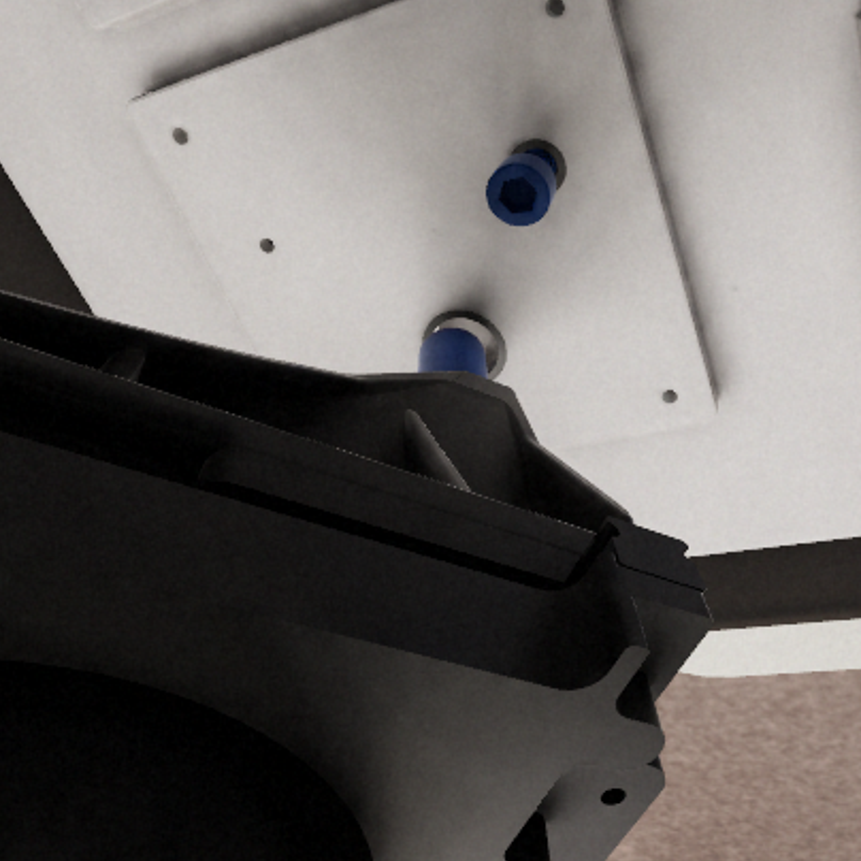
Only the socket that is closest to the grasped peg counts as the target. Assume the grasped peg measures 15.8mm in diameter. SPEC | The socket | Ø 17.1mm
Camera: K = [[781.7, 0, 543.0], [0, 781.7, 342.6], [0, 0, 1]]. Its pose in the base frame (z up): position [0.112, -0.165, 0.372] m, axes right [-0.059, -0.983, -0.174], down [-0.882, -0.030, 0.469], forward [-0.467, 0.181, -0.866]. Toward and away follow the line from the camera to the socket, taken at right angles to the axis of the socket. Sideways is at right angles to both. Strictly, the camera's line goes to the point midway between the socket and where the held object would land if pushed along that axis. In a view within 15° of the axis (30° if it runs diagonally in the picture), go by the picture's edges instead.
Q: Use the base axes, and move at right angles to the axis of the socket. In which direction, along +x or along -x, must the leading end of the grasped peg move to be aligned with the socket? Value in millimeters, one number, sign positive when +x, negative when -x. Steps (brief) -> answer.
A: Move right ≈ 1.7 mm, along [-0.52, -0.85, 0.00]
Move farther from the camera ≈ -0.4 mm, along [-0.85, 0.52, 0.00]
x: 1.7 × -0.52 + -0.4 × -0.85 = -0.5 mm
So: -0.5

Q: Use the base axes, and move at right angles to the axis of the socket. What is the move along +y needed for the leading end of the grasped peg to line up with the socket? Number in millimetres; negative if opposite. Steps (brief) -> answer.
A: Move right ≈ 1.7 mm, along [-0.52, -0.85, 0.00]
Move farther from the camera ≈ -0.4 mm, along [-0.85, 0.52, 0.00]
y: 1.7 × -0.85 + -0.4 × 0.52 = -1.7 mm
So: -1.7

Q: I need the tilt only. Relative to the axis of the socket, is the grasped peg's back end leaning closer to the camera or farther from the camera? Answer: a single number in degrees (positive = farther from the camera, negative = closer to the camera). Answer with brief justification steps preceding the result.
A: Leading end at (452, 356)
10 mm back along its center line: (452, 376)
If it were straight, that would be at (439, 377)
The difference has a component of 6.0 px closer to the camera
At about 3.6 px/mm, that's 6.0 / 3.6 = 1.7 mm
Its back end leans asin(1.7 / 10) = 10° that way, so its leading end points farther from the camera
So: -10

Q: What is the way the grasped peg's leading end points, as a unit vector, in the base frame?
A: [-0.02, 0.29, -0.96]

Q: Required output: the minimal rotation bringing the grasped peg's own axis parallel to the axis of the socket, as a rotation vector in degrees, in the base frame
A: [-17, -1, 0]

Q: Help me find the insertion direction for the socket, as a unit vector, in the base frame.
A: [0.00, 0.00, -1.00]

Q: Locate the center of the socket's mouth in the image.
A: (464, 349)

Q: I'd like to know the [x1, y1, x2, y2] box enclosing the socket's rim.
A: [430, 318, 498, 379]

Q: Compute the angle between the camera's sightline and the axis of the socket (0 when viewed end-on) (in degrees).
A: 33 degrees

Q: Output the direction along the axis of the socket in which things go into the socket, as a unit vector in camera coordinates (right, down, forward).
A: [0.17, -0.47, 0.87]

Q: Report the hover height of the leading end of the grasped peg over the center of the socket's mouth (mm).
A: 4.8 mm

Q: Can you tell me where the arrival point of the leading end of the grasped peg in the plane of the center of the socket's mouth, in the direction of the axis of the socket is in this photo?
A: (457, 347)
